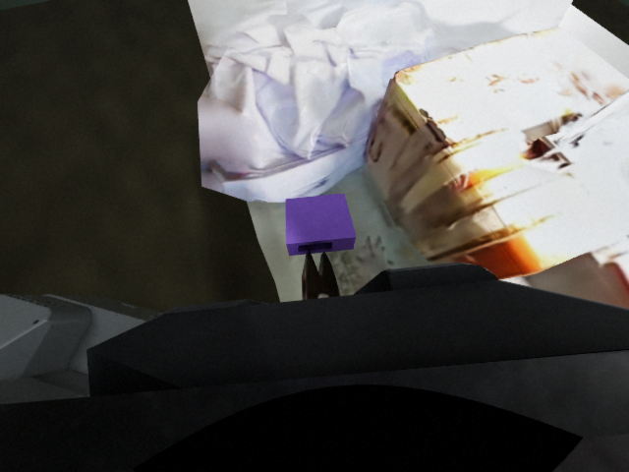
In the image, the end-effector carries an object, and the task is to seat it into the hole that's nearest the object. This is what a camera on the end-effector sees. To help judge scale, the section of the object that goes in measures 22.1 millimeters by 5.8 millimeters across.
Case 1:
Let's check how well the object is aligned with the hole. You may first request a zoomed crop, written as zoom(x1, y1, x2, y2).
zoom(260, 200, 360, 300)
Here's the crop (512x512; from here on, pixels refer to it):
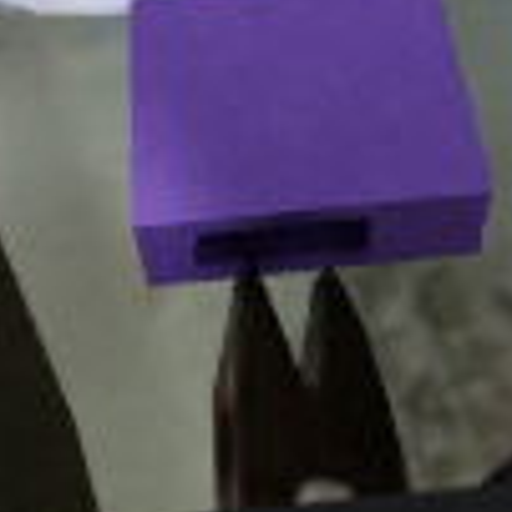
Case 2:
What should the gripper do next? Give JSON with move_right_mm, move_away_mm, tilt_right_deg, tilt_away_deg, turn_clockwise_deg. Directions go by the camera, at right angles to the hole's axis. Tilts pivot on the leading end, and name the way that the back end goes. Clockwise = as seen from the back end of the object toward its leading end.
{"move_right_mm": 0.1, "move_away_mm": -0.4, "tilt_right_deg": 0, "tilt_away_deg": 0, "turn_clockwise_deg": -24}
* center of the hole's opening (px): [281, 242]
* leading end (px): [283, 267]
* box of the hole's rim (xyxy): [189, 217, 371, 267]
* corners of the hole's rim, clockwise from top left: [189, 235], [371, 217], [369, 249], [195, 267]
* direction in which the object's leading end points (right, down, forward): [-0.10, -0.78, 0.62]
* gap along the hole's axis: 3.7 mm
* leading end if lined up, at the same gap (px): [284, 265]
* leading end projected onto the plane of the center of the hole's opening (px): [281, 244]
